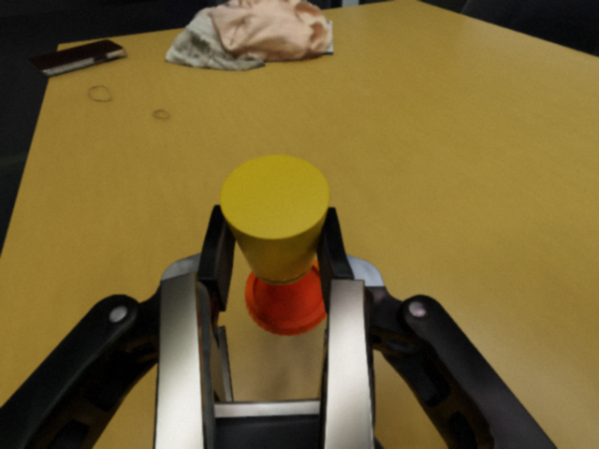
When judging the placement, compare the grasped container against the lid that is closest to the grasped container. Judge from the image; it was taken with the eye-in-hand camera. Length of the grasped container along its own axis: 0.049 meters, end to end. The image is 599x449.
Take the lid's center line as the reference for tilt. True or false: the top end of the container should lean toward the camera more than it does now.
False
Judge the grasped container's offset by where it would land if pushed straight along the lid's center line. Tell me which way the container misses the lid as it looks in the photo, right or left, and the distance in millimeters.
Left, 3 millimeters
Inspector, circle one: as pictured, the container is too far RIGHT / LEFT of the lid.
Left
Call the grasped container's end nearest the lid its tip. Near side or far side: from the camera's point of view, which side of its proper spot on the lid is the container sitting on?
Far side
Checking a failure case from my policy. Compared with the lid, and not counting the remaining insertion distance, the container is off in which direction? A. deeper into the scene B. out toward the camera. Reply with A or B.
A
